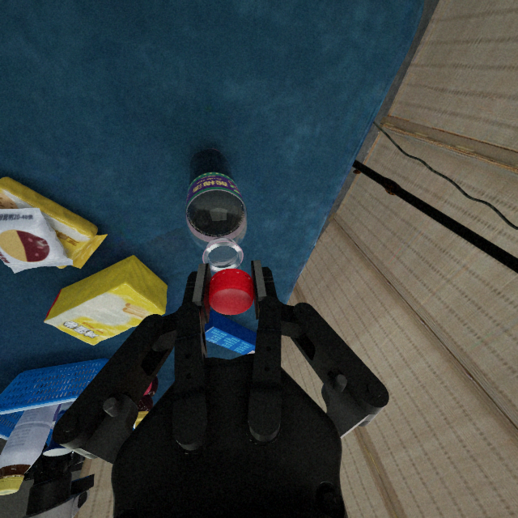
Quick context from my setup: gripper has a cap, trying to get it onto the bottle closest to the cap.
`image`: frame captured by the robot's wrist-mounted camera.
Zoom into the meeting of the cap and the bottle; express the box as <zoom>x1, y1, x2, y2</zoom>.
<zoom>180, 230, 280, 330</zoom>
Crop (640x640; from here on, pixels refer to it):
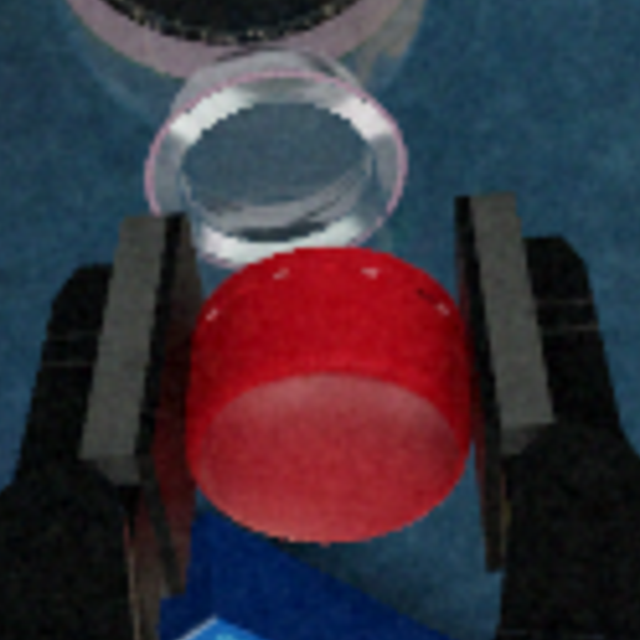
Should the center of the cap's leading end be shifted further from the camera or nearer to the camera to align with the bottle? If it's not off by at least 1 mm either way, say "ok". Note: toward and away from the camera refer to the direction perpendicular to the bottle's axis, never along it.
ok
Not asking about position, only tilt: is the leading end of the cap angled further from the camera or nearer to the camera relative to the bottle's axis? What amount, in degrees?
1° further
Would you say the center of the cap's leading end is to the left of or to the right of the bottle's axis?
right
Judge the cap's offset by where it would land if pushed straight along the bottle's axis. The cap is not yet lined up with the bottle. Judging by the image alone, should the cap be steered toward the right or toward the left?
Toward the left
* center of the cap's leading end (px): (330, 345)
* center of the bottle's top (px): (291, 264)
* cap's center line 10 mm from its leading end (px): (329, 412)
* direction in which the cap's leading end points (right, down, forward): [-0.08, -0.63, 0.77]
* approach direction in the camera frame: [-0.21, -0.63, 0.74]
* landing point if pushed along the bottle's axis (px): (316, 262)
